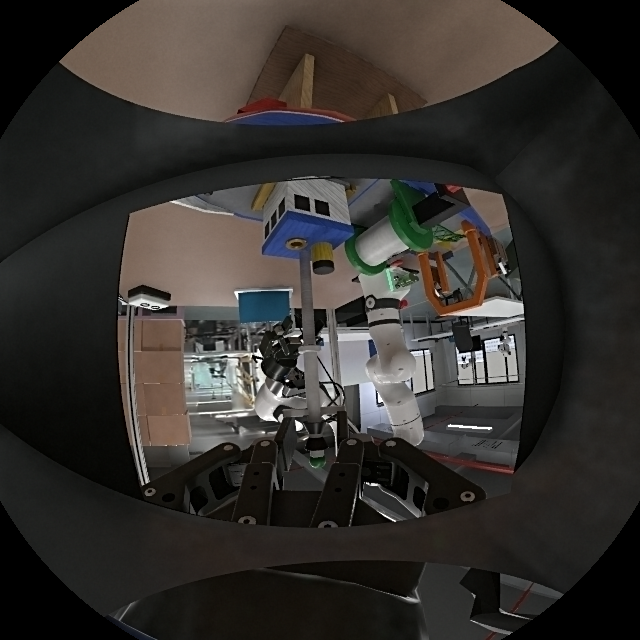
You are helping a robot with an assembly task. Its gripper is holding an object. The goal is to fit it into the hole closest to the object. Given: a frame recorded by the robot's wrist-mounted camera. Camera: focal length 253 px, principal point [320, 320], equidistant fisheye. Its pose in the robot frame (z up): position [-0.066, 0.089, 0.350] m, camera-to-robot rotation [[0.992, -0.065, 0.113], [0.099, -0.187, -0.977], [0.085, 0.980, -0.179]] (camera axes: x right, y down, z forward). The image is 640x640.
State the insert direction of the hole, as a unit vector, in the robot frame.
[0.00, 0.00, -1.00]
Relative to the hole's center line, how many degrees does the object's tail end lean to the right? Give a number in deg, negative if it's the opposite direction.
-1.1
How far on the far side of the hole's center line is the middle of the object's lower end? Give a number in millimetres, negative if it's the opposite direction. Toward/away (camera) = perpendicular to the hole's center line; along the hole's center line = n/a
0
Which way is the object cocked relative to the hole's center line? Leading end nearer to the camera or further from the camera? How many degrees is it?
5.0° further
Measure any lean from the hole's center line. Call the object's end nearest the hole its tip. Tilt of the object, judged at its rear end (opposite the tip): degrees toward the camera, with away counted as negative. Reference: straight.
5.0°
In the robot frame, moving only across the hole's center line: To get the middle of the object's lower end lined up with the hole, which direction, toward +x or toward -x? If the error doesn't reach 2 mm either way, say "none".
-x
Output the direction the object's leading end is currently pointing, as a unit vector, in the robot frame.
[0.02, -0.09, -1.00]
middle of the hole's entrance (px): [296, 245]
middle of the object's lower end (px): [304, 251]
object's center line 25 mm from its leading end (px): [305, 281]
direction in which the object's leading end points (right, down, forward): [-0.07, -0.96, 0.27]
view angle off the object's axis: 58.8°
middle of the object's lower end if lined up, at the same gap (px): [296, 251]
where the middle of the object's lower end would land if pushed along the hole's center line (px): [303, 244]
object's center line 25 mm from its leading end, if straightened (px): [306, 282]
